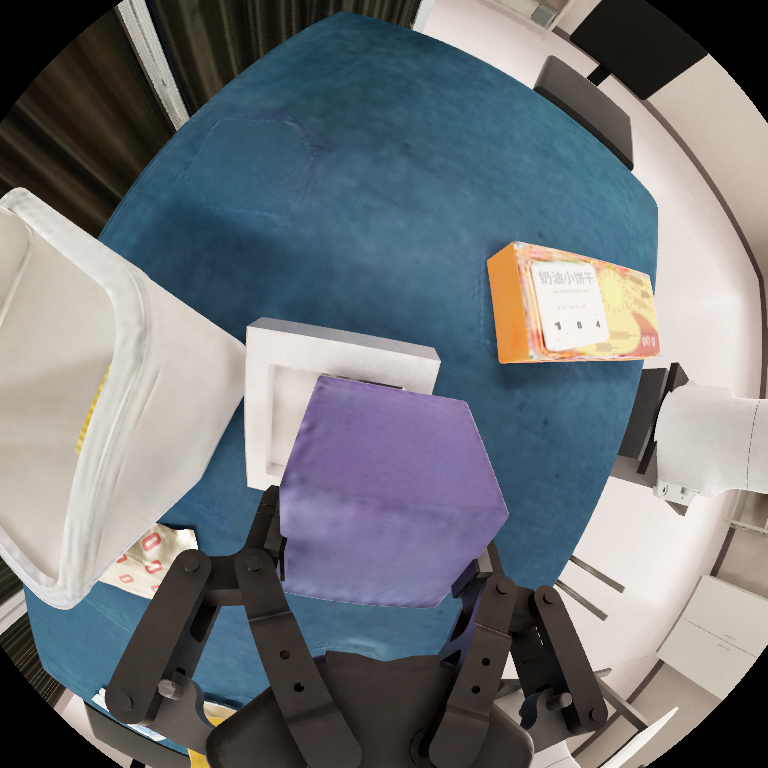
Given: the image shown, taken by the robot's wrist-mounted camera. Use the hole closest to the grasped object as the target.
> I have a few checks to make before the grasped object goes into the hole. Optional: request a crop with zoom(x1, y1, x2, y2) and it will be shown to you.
zoom(220, 230, 620, 630)
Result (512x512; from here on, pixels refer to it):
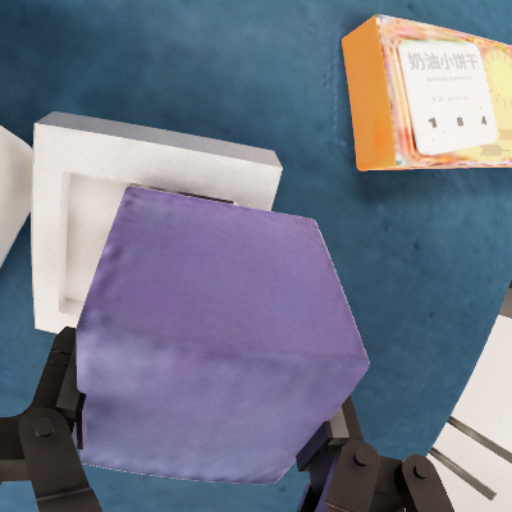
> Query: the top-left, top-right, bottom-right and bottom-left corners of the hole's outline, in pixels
(61, 170), (239, 202), (203, 339), (58, 312)
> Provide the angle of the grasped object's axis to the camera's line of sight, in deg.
39°
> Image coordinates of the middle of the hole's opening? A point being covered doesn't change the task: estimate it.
(137, 264)
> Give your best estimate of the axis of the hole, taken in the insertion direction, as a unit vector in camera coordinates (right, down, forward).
[-0.01, -0.40, 0.92]
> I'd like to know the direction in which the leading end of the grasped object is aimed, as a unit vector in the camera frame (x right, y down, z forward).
[0.00, -0.47, 0.88]
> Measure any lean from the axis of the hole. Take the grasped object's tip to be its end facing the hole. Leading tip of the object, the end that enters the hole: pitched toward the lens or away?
Toward the lens
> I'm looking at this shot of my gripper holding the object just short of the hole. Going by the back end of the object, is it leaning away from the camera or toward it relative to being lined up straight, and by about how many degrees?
Away from the camera, 4°
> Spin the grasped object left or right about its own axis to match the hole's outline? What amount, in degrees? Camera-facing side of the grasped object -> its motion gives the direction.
left, 1°
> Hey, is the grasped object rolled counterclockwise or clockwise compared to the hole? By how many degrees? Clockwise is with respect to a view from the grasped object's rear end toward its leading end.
clockwise, 1°
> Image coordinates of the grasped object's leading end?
(204, 278)
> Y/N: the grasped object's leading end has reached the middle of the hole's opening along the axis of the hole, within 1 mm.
no
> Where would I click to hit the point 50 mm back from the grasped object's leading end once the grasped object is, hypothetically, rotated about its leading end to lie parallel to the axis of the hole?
(204, 371)
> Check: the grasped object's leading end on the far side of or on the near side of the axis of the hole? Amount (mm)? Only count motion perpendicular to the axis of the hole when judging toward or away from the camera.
near side, 5.2 mm
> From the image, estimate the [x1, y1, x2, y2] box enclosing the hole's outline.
[58, 170, 239, 339]
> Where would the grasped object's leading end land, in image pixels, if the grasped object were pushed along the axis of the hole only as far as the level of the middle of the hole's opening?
(204, 263)
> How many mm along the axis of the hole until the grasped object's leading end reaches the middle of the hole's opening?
11.3 mm
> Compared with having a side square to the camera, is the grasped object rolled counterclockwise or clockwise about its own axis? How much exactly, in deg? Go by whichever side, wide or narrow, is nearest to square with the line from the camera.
clockwise, 11°
